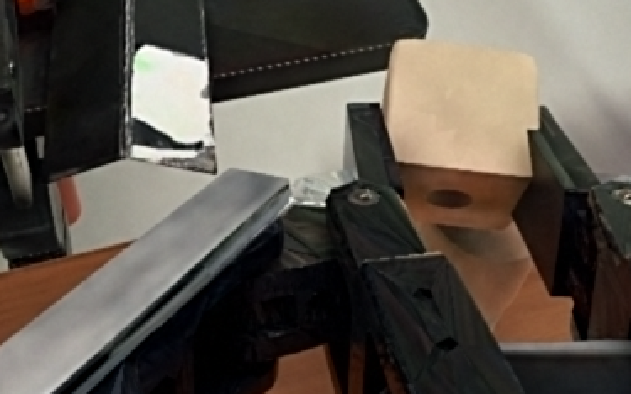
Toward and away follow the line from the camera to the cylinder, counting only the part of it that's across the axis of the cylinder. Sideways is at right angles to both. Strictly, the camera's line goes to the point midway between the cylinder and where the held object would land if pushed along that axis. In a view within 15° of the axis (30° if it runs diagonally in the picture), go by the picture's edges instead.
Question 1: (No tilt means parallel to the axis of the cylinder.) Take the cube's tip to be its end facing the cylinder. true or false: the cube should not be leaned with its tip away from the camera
true
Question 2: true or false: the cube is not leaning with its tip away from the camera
false
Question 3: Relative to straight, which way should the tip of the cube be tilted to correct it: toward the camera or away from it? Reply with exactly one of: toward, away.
toward
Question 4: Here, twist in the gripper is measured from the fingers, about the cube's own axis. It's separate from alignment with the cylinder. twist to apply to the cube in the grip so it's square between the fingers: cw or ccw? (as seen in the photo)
ccw
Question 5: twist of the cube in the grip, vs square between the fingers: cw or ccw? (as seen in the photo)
cw
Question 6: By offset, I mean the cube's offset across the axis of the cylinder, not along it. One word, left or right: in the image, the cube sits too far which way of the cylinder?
left
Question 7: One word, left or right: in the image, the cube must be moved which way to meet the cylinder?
right
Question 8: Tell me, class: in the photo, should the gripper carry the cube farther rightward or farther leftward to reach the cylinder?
It should carry it farther rightward.
